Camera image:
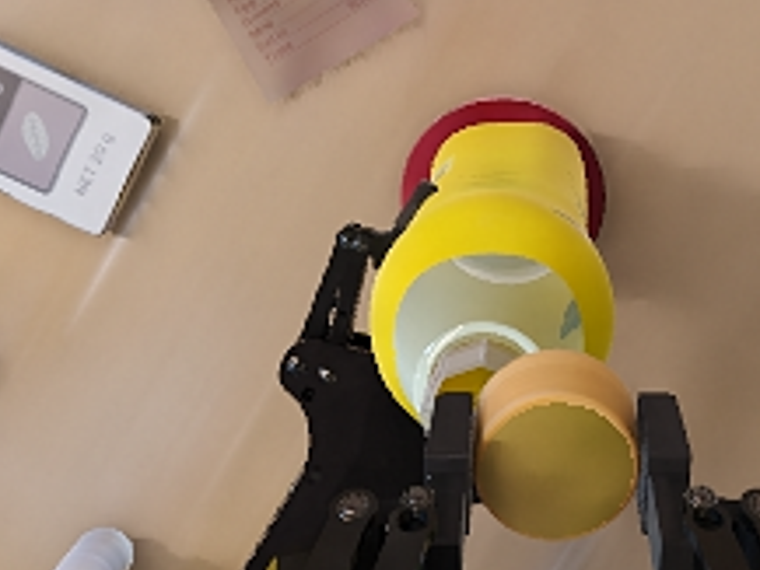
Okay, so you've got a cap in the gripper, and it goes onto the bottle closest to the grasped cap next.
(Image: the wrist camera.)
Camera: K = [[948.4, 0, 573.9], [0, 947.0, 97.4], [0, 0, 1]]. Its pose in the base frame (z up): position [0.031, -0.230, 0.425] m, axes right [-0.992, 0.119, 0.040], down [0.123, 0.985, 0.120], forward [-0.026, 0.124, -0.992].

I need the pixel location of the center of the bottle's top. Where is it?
(479, 417)

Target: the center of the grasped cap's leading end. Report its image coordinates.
(554, 420)

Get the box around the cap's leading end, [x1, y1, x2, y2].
[474, 347, 634, 490]

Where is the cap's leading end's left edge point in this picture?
(474, 418)

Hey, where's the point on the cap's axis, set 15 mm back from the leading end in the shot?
(557, 467)

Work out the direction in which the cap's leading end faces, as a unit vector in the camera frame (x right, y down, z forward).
[-0.05, -0.23, 0.97]

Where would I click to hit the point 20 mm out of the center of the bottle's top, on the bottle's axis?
(473, 464)

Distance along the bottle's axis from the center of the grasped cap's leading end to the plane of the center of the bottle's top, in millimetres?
18.5 mm

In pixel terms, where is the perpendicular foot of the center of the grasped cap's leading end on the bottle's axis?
(473, 460)

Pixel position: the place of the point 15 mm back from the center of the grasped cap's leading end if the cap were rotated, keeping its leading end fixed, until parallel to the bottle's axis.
(556, 458)

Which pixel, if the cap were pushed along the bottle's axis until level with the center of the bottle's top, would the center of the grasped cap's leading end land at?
(553, 381)

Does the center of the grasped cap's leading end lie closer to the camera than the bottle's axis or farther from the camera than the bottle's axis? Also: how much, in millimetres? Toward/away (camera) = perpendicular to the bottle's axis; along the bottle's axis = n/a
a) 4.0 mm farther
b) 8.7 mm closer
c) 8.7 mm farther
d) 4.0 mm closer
b

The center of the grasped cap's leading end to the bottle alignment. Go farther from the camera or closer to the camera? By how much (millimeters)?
farther, 8.7 mm

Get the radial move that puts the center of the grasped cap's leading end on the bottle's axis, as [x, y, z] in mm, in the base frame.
[16.7, 5.9, 0.0]

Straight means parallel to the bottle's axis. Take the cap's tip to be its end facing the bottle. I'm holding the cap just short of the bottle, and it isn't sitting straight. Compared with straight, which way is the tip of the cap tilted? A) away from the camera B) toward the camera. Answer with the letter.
B

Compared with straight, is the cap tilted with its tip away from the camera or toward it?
It's tilted with its tip toward the camera.

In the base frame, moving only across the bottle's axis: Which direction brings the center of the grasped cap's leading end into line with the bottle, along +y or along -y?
+y

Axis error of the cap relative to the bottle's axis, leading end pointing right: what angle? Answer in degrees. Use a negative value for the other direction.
-1

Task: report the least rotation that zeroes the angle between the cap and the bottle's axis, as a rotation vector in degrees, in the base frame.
[7, 0, 0]
